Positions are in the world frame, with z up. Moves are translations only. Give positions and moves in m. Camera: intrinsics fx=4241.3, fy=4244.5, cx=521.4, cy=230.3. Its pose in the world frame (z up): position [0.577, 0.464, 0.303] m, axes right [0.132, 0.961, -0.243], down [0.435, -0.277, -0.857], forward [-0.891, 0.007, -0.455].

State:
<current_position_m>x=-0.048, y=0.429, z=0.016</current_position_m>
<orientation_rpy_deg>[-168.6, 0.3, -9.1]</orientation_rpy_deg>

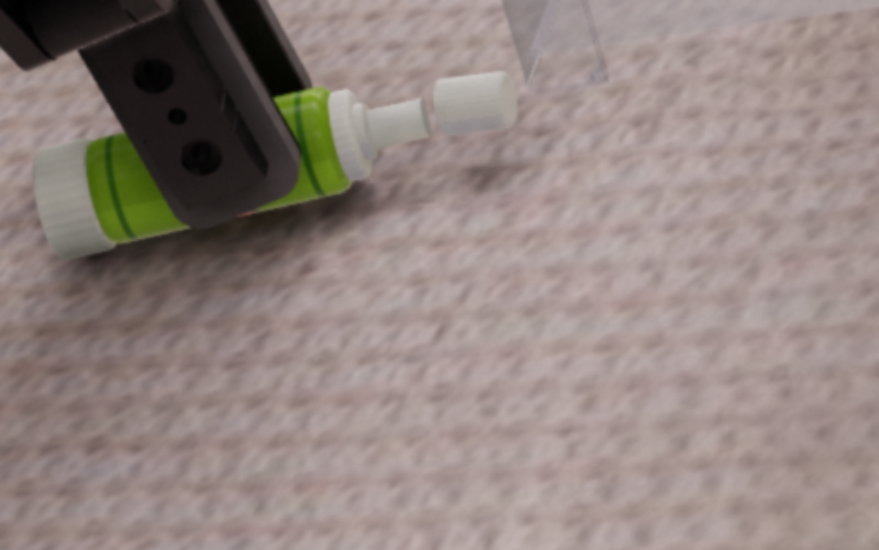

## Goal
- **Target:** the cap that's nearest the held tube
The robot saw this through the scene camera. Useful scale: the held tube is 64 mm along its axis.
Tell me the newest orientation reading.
[-168.6, 0.3, -9.1]

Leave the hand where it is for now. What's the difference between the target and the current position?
x=0.000, y=0.000, z=0.000
